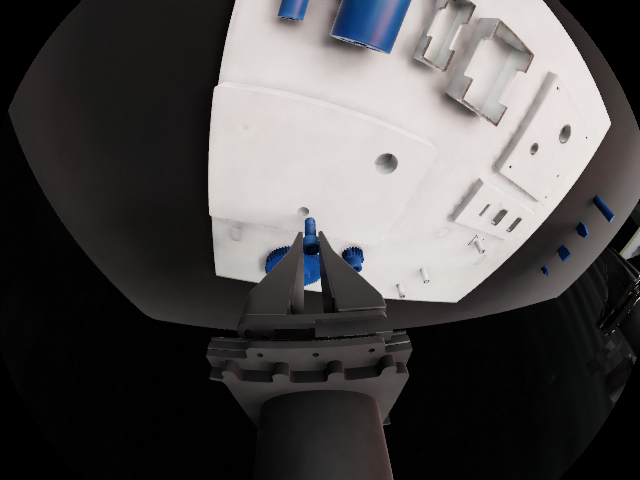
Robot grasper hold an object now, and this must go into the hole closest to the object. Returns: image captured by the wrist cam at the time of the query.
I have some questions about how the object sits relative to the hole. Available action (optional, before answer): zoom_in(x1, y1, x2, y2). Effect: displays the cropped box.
zoom_in(250, 170, 350, 270)
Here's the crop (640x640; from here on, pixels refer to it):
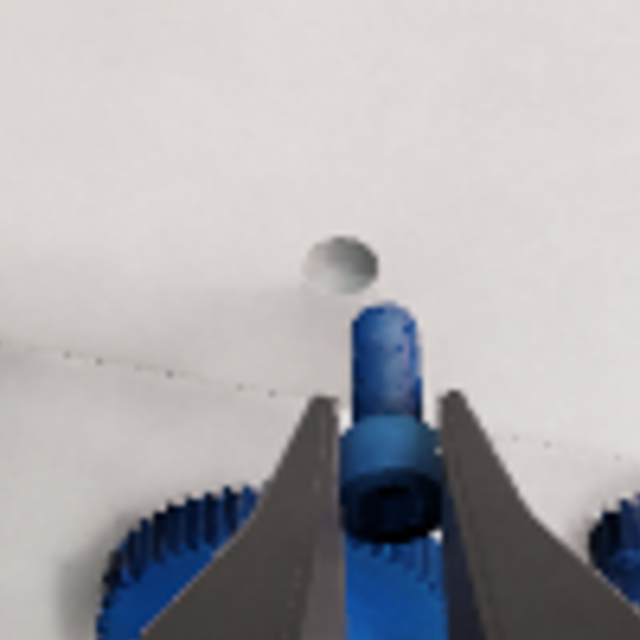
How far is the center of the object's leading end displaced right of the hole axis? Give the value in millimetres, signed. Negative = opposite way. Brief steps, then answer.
Leading end at (384, 328), hole at (340, 267)
Gap along the axis ≈ 9.2 mm
Pushed straight in, it lands at (385, 277)
Its miss has a component of 44.3 px right
Scale that way ≈ 8.26 px/mm
Offset = 44.3 / 8.26 = 5.4 mm
Final answer: 5.4
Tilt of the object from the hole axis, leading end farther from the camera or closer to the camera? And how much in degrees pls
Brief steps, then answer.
Leading end at (384, 328)
20 mm back along its center line: (389, 453)
If it were straight, that would be at (383, 454)
The difference has a component of 1.6 px closer to the camera
At about 6.31 px/mm, that's 1.6 / 6.31 = 0.3 mm
Its tail end leans asin(0.3 / 20) = 1° that way, so its leading end points farther from the camera
Final answer: farther, 1 deg
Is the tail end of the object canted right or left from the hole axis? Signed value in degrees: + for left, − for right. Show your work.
Leading end at (384, 328)
20 mm back along its center line: (389, 453)
If it were straight, that would be at (383, 454)
The difference has a component of 5.3 px right
At about 9.3 px/mm, that's 5.3 / 9.3 = 0.6 mm
Its tail end leans asin(0.6 / 20) = 2° that way, so its leading end points left
Final answer: -2
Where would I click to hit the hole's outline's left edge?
(303, 266)
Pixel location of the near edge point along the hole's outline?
(341, 238)
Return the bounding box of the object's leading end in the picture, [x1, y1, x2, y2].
[349, 302, 418, 354]
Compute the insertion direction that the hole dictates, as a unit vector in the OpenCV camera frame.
[-0.03, -0.73, 0.68]
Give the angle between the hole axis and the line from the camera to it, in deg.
40 deg
